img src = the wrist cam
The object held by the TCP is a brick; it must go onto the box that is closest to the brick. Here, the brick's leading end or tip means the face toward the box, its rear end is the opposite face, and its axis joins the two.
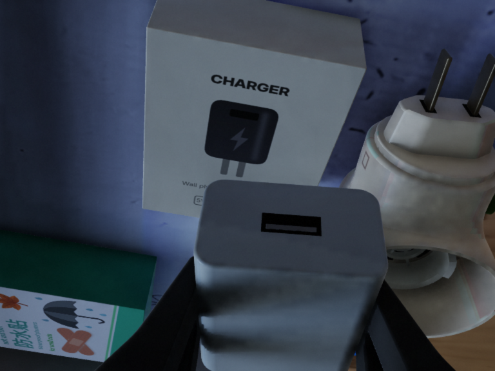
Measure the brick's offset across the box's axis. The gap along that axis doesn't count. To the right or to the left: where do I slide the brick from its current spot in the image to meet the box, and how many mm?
To the left, 15 mm
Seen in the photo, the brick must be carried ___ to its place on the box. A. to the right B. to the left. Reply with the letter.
B
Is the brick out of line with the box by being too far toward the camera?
No
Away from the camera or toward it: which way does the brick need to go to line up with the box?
toward
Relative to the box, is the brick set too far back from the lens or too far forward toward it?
Too far back from the lens, 2 mm.
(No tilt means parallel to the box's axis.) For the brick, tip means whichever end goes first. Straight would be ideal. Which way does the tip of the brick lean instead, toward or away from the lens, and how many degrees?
Away from the lens, 2.6°
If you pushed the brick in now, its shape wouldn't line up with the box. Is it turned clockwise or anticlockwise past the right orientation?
It's turned anticlockwise past it.
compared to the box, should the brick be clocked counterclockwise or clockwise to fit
clockwise
